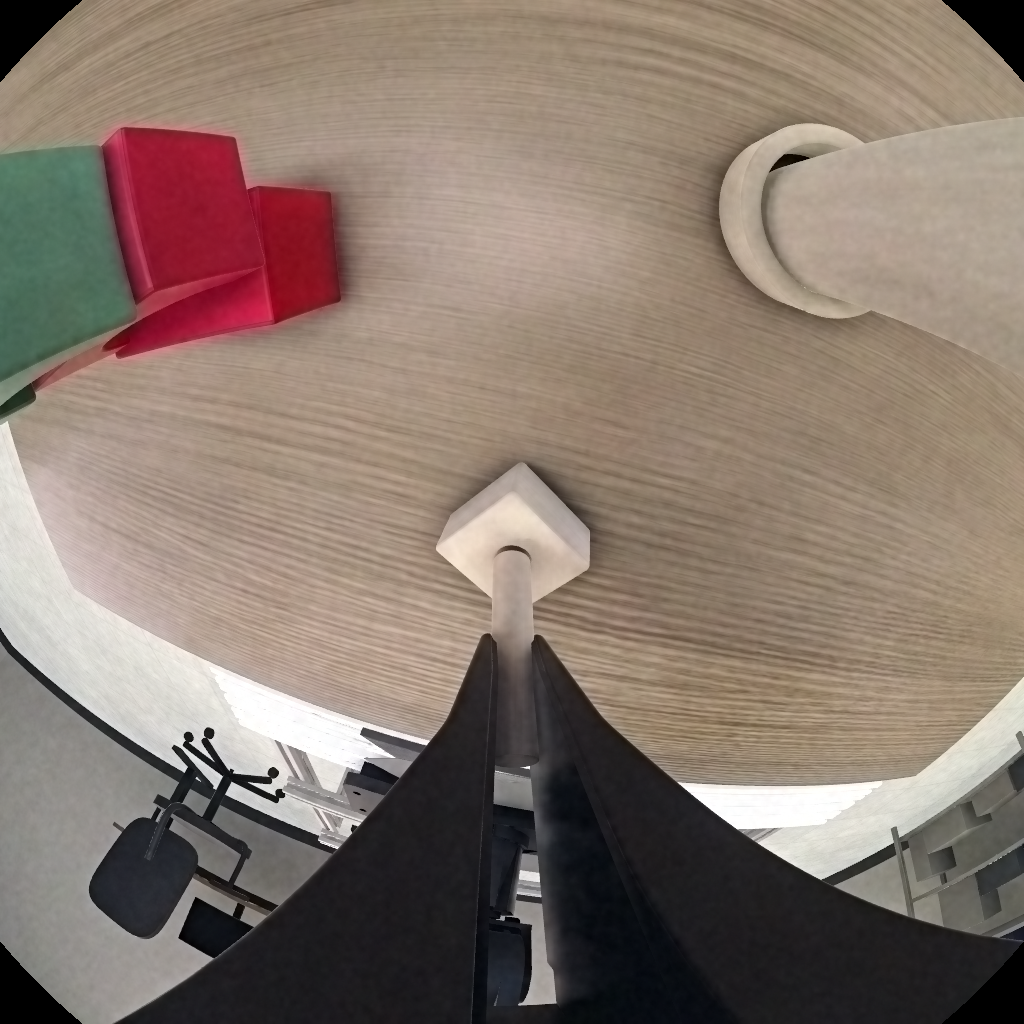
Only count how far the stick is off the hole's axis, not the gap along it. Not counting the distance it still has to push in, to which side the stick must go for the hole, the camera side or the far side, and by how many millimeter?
To the far side, 4 mm.
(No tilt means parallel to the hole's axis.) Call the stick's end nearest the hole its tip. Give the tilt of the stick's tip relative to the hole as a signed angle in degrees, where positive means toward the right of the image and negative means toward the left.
-11°
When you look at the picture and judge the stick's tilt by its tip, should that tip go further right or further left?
The tip should go further right.
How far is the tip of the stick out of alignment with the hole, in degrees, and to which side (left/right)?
11 degrees, left
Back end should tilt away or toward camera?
toward
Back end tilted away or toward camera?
away
